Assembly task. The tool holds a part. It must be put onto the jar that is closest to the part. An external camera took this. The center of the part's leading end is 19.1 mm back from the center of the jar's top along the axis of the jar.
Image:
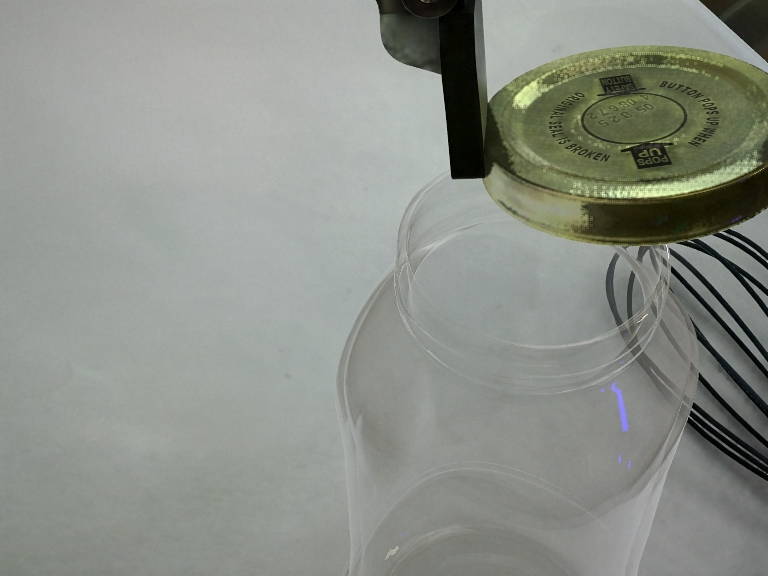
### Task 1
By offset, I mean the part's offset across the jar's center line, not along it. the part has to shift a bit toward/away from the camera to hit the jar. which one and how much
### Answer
toward, 10.2 mm

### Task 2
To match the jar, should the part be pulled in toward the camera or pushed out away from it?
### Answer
Pulled in

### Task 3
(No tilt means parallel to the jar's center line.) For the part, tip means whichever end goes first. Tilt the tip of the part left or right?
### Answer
Left

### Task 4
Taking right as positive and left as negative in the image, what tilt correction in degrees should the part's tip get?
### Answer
-9.9°

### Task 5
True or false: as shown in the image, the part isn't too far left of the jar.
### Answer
True

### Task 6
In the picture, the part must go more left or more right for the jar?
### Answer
More left

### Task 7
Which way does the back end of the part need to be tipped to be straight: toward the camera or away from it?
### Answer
The back end needs to be tipped toward the camera.

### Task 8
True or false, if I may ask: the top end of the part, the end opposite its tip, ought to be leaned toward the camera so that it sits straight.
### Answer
True
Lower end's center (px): (636, 160)
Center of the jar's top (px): (533, 242)
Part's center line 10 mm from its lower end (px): (635, 118)
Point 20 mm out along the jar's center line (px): (542, 177)
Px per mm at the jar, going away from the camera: 3.4
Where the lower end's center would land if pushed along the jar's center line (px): (624, 222)
